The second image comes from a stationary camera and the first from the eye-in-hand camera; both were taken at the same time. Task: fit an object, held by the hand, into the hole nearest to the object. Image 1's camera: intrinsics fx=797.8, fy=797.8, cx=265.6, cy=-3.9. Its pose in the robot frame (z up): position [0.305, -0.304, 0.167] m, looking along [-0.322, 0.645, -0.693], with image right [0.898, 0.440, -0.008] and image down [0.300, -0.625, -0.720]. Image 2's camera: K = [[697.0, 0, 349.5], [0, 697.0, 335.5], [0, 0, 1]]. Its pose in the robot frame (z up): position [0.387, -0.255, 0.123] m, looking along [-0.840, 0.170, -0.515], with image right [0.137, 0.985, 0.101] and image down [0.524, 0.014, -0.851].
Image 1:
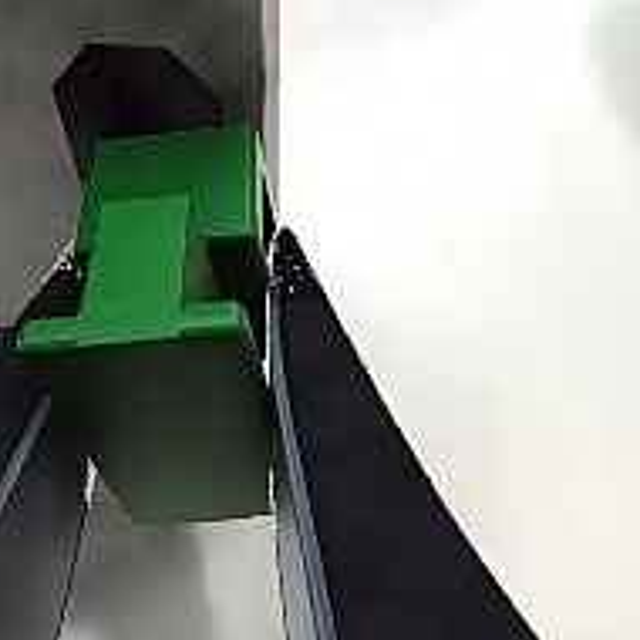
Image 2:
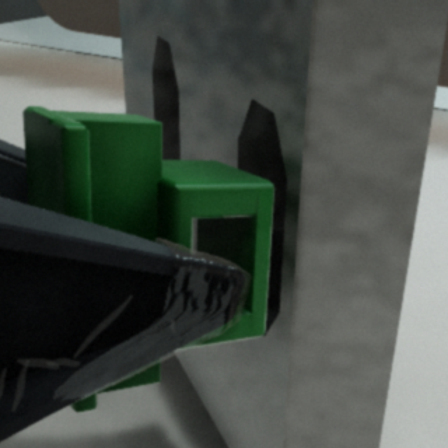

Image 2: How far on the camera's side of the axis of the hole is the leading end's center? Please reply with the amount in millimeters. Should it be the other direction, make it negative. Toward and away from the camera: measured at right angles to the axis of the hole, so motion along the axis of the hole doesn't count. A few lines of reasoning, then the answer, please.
Image 2: leading end at (242,247), hole at (258,224)
Image 1: leading end at (194,193), hole at (146,150)
Let g be the gap along the axis, d the offset away from image 2's camera, and s the offset downward in image 2
s ≈ 3.8 mm
In image 2 it looks 3.3 mm out along the axis: 0.93 g + 0.36 d - 0.01 s = 3.3
In image 1 it looks 7.9 mm across the axis (right is positive): -0.77 d + 0.64 s = 7.9
Solving: g = 6.3 mm, d = -7.1 mm
Answer: 7.1

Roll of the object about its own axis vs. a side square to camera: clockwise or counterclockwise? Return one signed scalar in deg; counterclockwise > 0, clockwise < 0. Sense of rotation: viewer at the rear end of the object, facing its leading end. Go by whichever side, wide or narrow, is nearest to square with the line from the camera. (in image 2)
-17

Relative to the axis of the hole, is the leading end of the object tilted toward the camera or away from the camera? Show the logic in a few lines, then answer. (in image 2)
If it were straight, the object would be seen about 70° from end-on
It's seen about 62° from end-on
Its rear end leans 70 - 62 = 8° toward the camera, so its leading end points away from the camera
Answer: away

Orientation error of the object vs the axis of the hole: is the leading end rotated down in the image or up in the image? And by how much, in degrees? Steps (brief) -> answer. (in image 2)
Leading end at (242,247)
10 mm back along its center line: (192,250)
If it were straight, that would be at (189,253)
The difference has a component of 2.5 px up in the image
At about 5.74 px/mm, that's 2.5 / 5.74 = 0.4 mm
Its rear end leans asin(0.4 / 10) = 2° that way, so its leading end points down in the image
Answer: down, 2°

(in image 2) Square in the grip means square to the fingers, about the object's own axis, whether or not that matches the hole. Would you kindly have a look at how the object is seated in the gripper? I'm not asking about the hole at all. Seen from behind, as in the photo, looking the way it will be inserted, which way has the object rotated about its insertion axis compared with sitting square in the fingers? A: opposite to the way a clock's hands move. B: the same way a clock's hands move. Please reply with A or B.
A
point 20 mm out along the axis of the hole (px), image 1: (115,277)
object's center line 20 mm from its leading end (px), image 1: (184,325)
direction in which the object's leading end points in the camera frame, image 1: [-0.02, -0.62, 0.79]
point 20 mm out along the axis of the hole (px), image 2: (156,235)
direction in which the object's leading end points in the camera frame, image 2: [0.80, -0.14, 0.58]
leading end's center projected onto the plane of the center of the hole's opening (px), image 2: (274,243)
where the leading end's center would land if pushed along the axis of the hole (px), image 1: (200,155)

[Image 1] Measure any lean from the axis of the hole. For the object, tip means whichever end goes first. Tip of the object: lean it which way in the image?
Right
